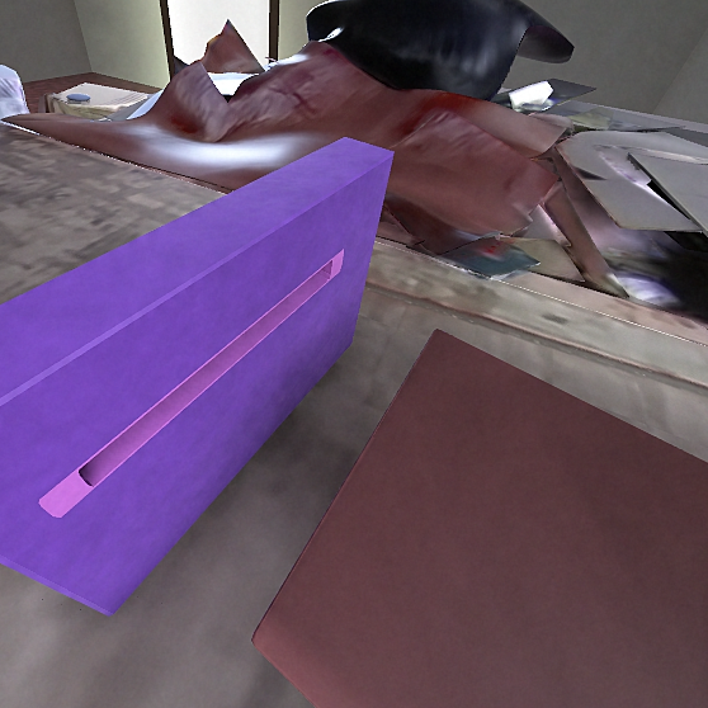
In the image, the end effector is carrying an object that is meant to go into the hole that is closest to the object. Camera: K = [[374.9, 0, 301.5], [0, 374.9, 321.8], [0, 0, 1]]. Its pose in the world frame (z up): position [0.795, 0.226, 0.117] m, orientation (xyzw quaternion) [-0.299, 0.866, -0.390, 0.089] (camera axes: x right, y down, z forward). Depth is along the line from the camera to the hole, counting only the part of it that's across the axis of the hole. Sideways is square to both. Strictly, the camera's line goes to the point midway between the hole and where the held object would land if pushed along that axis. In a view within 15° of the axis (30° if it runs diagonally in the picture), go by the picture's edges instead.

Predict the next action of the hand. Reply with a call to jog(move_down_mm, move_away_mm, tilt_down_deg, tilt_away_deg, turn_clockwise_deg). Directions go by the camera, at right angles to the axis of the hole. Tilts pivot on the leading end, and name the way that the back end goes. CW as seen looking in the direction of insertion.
jog(-1.7, -0.1, 0, -2, 2)
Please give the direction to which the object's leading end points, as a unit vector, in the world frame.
[1.00, 0.02, 0.04]
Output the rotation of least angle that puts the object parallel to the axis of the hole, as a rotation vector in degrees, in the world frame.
[0, 2, -1]
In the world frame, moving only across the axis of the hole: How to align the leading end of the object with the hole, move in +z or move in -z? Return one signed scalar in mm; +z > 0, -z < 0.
+1.0
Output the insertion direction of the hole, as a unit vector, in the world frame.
[1.00, 0.00, 0.00]
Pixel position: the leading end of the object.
[366, 438]
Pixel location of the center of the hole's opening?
[240, 347]
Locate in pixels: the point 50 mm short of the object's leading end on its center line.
[684, 646]
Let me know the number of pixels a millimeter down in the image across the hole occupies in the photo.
4.6
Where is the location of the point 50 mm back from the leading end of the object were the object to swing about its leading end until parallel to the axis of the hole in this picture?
[695, 653]
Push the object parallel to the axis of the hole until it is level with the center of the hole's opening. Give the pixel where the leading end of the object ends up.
[236, 353]
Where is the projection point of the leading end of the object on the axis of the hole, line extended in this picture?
[370, 430]
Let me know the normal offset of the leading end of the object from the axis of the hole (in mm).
1.7 mm
